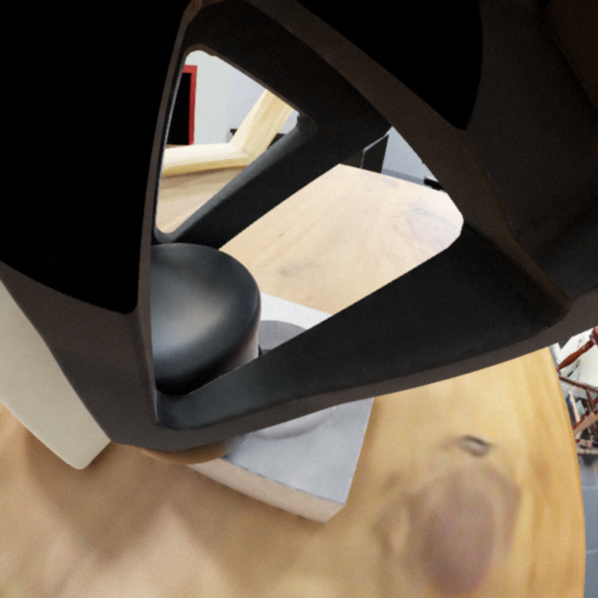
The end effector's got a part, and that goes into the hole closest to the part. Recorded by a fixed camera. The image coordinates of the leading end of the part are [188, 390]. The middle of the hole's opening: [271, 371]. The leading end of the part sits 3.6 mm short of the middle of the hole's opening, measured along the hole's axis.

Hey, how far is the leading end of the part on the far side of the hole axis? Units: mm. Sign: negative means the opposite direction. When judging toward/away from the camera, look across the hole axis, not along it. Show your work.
Lower end at [188, 390], hole at [271, 371]
Gap along the axis ≈ 3.6 mm
Pushed straight in, it lands at [190, 397]
Its miss has a component of 19.8 px closer to the camera
Scale that way ≈ 2.75 px/mm
Offset = 19.8 / 2.75 = 7.2 mm
So: -7.2
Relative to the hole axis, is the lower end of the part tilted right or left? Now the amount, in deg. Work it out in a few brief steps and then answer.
Lower end at [188, 390]
30 mm back along its center line: [166, 307]
If it were straight, that would be at [166, 307]
The difference has a component of 0.6 px left
At about 4.6 px/mm, that's 0.6 / 4.6 = 0.1 mm
Its top leans asin(0.1 / 30) = 0° that way
So: 0°
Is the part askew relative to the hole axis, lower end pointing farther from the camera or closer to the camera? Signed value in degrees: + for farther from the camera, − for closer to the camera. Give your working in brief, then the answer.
Lower end at [188, 390]
30 mm back along its center line: [166, 307]
If it were straight, that would be at [166, 307]
The difference has a component of 0.1 px closer to the camera
At about 3.17 px/mm, that's 0.1 / 3.17 = 0.0 mm
Its top leans asin(0.0 / 30) = 0° that way
So: 0
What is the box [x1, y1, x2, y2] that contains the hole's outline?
[197, 320, 343, 438]
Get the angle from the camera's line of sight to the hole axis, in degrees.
38
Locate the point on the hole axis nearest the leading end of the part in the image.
[271, 363]
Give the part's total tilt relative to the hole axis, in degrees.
0
